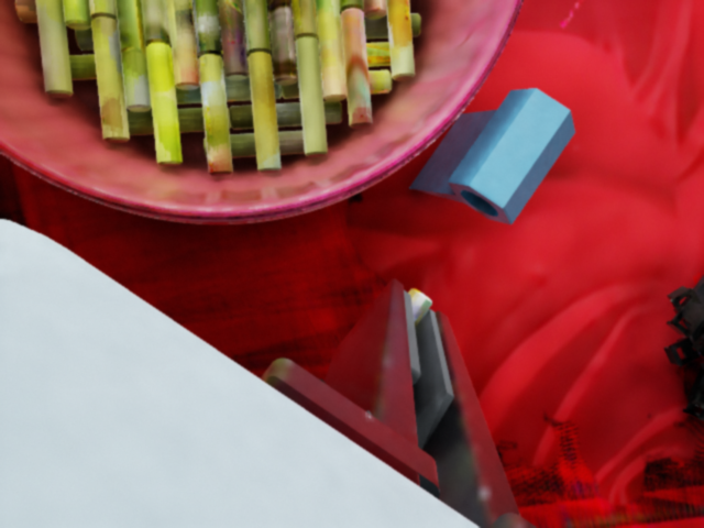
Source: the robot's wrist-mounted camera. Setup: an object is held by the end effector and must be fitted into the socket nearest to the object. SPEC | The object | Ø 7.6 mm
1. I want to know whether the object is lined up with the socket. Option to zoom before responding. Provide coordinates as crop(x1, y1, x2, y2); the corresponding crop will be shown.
crop(390, 140, 590, 340)
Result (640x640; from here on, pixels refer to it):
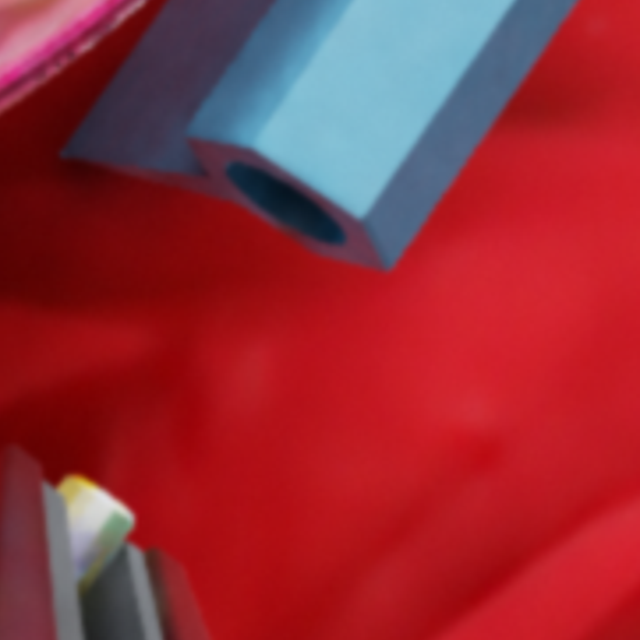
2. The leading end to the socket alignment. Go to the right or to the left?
left
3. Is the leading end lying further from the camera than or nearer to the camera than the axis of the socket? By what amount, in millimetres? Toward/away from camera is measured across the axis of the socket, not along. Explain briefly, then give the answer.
Leading end at (104, 494), socket at (284, 203)
Gap along the axis ≈ 30.8 mm
Pushed straight in, it lands at (295, 219)
Its miss has a component of 7.5 px further from the camera
Scale that way ≈ 2.76 px/mm
Offset = 7.5 / 2.76 = 2.7 mm
=> 2.7 mm further
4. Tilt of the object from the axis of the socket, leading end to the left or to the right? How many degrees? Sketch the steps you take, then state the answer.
Leading end at (104, 494)
10 mm back along its center line: (41, 583)
If it were straight, that would be at (42, 584)
The difference has a component of 1.6 px to the left
At about 11.08 px/mm, that's 1.6 / 11.08 = 0.1 mm
Its tail end leans asin(0.1 / 10) = 1° that way, so its leading end points to the right
=> 1° right
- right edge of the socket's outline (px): (345, 243)
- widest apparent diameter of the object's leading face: 83 px
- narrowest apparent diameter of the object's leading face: 4 px
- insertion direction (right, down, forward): [0.57, -0.82, 0.04]
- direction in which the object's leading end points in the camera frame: [0.58, -0.81, 0.02]
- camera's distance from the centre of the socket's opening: 17.1 cm
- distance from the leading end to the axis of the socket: 3.2 mm
